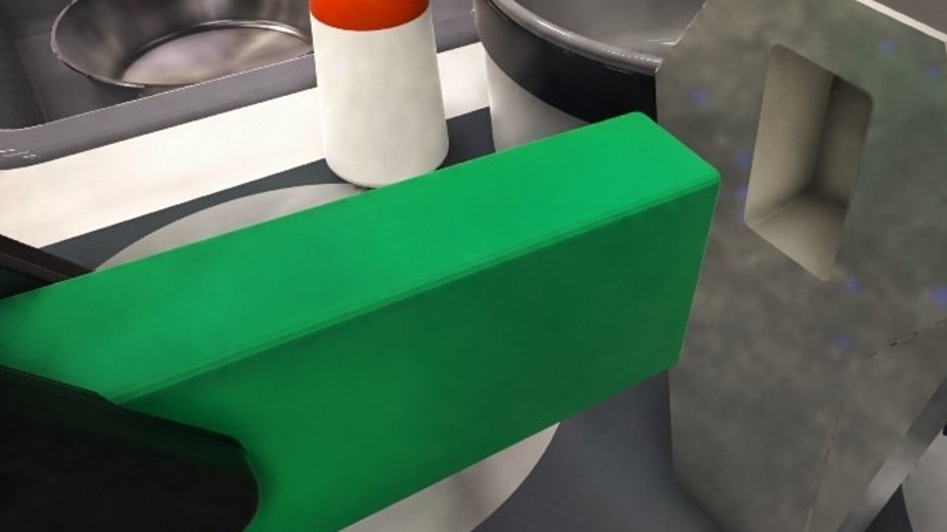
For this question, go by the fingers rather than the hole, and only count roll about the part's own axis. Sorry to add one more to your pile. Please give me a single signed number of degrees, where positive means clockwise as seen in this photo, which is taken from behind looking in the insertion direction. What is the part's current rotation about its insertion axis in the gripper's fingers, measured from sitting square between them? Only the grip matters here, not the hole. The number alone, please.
2
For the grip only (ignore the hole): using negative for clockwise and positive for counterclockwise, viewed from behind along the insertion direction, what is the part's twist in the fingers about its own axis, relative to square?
-2°
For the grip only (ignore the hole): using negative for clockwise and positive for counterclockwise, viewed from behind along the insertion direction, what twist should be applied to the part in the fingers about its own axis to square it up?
2°
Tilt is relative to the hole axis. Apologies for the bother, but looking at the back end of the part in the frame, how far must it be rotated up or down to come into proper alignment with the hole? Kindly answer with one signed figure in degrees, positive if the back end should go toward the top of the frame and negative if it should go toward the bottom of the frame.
-5°
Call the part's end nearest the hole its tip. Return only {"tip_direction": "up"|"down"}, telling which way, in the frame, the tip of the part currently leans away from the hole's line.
{"tip_direction": "down"}
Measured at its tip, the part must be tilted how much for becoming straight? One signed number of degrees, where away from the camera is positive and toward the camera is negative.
-2°
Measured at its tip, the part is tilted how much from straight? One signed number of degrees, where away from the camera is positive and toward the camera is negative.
+2°
